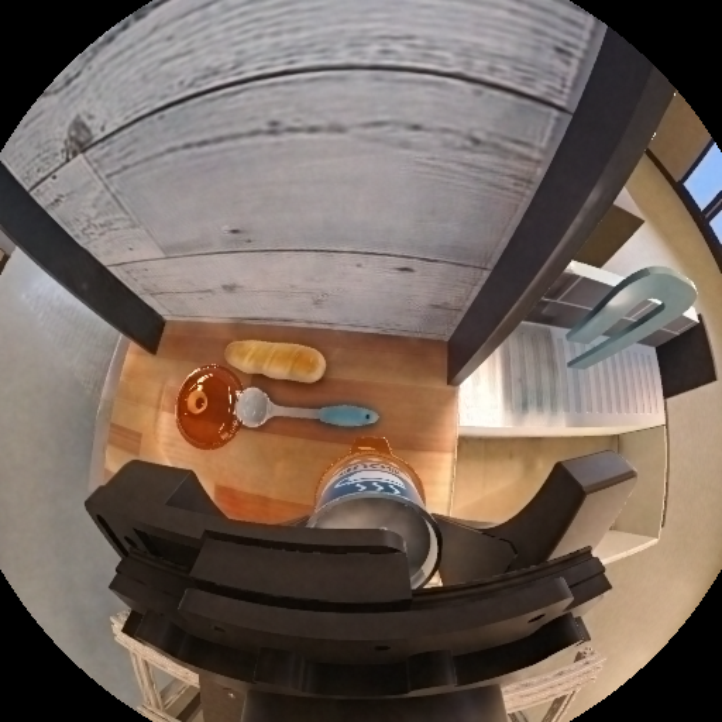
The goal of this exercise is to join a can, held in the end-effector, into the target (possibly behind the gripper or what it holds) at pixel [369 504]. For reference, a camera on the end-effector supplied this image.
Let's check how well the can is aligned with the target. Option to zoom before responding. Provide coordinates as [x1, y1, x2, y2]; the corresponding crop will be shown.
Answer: [240, 360, 480, 600]
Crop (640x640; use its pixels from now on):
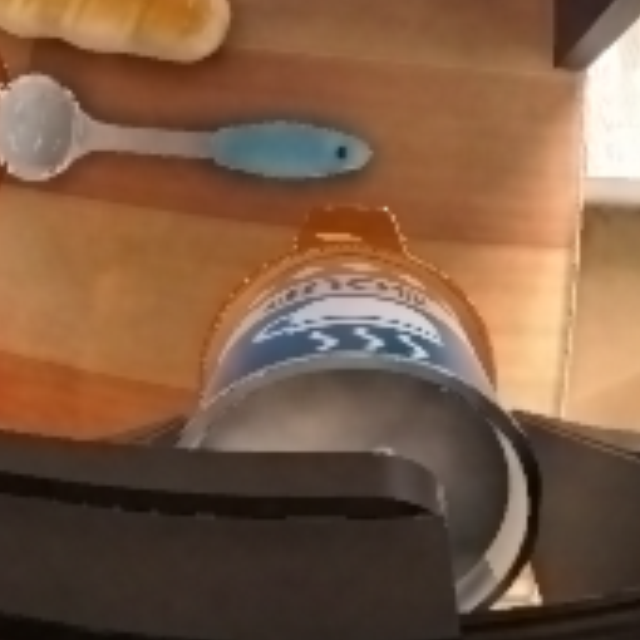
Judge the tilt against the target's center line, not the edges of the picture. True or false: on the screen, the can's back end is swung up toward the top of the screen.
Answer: False
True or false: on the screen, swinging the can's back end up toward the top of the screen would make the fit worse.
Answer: False
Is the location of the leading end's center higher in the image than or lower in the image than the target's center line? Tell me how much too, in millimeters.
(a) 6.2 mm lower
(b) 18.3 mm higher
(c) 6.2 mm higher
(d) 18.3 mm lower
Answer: c
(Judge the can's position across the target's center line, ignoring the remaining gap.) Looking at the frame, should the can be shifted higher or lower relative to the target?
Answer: Lower
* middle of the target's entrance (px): (347, 387)
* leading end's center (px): (347, 370)
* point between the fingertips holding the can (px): (344, 434)
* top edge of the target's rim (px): (347, 247)
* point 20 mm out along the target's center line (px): (347, 400)
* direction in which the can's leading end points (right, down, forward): [0.02, 0.11, 0.99]
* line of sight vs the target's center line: 10.3 deg
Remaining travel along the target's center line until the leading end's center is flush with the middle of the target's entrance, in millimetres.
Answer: Hard to tell when looking along the axis: probably 3 to 26 mm. A side view would help.
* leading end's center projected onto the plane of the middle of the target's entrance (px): (347, 366)
